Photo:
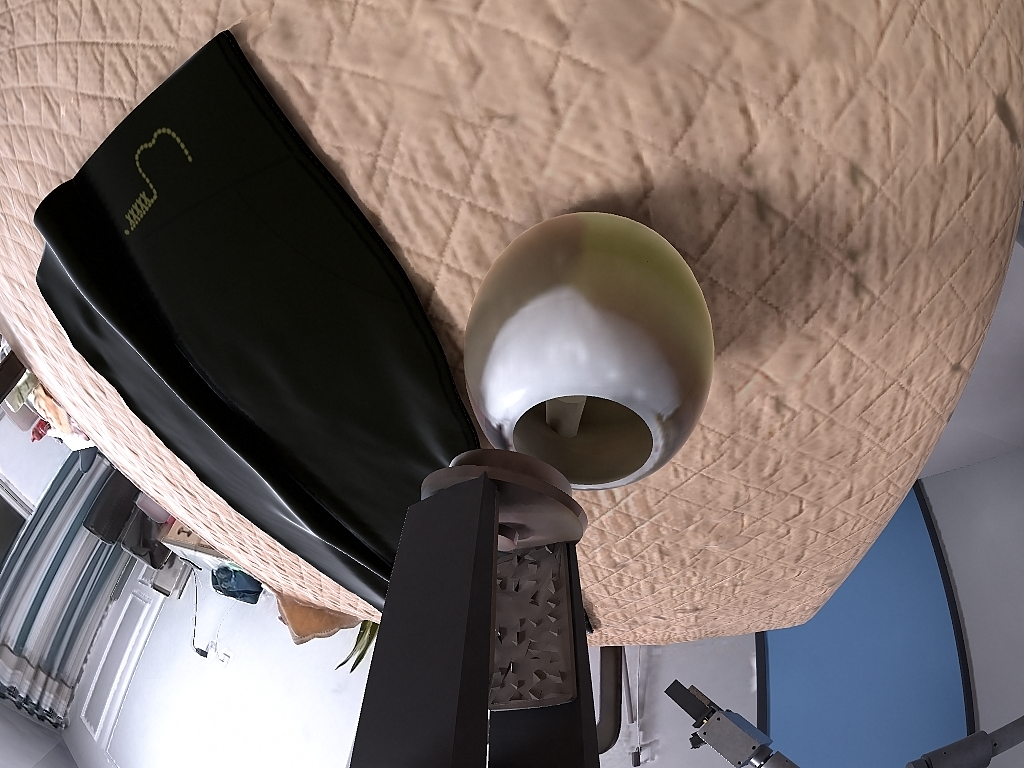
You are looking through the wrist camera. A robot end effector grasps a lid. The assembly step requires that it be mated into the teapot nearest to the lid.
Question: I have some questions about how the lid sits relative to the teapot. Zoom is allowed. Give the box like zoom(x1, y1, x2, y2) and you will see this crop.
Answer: zoom(330, 270, 790, 730)
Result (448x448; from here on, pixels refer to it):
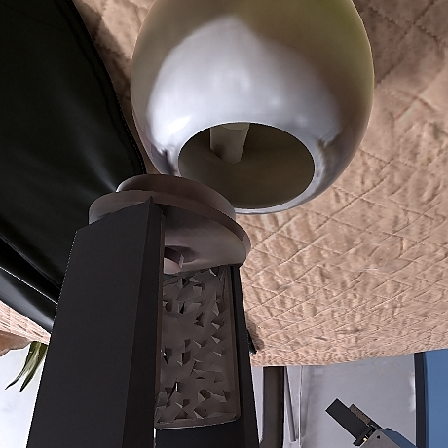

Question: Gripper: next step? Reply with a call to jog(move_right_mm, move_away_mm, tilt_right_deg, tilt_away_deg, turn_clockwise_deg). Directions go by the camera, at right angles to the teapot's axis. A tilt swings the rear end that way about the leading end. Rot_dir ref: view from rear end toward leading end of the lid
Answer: jog(18.4, -8.2, 2, -3, 0)
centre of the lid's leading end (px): (175, 210)
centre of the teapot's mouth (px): (245, 170)
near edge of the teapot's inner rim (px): (256, 122)
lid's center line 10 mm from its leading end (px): (167, 240)
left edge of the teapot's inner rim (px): (177, 161)
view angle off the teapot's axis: 51.2°
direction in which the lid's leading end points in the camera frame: [0.21, -0.71, 0.67]
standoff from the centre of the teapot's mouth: 11.5 mm
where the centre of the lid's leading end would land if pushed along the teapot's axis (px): (181, 178)
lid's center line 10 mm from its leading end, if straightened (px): (168, 240)
